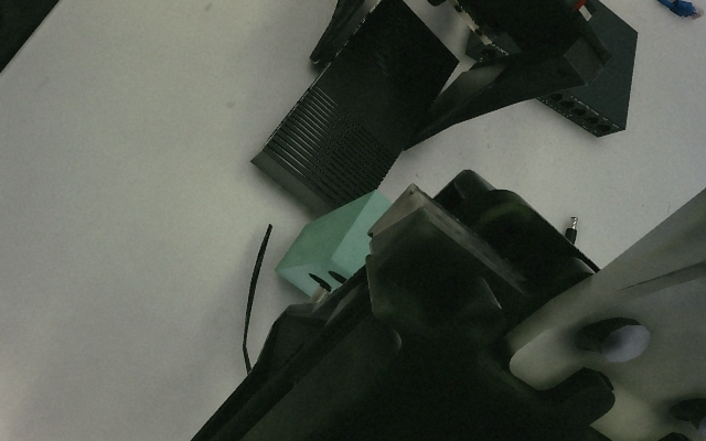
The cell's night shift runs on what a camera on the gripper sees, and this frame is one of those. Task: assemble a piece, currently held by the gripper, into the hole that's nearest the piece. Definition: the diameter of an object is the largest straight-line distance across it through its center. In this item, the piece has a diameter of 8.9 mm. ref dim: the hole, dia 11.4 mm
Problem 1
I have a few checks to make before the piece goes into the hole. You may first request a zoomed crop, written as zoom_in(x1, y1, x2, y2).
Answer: zoom_in(300, 230, 420, 350)
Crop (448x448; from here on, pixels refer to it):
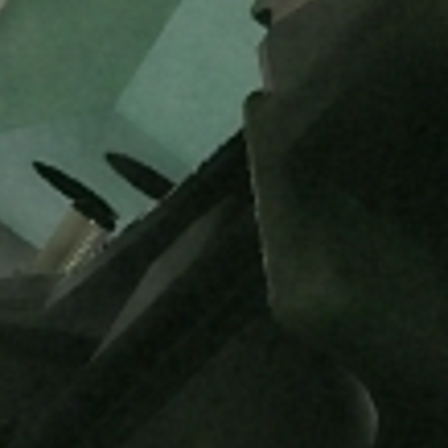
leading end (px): [97, 210]
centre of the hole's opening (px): [154, 186]
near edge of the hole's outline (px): [161, 176]
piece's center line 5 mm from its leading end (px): [71, 250]
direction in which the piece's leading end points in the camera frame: [0.55, -0.83, 0.12]
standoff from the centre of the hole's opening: 6 mm
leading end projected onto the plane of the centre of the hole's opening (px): [125, 166]
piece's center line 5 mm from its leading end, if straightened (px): [72, 250]
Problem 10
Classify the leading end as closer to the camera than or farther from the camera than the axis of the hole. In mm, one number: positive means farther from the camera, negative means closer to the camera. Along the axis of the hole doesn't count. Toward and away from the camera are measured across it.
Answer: 0
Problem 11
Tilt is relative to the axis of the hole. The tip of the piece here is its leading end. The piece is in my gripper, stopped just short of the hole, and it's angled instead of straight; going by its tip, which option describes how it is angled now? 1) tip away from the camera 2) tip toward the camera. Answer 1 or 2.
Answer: 2
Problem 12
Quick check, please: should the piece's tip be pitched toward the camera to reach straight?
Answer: No
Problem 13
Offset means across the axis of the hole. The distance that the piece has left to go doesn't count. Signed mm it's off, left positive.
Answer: 4 mm
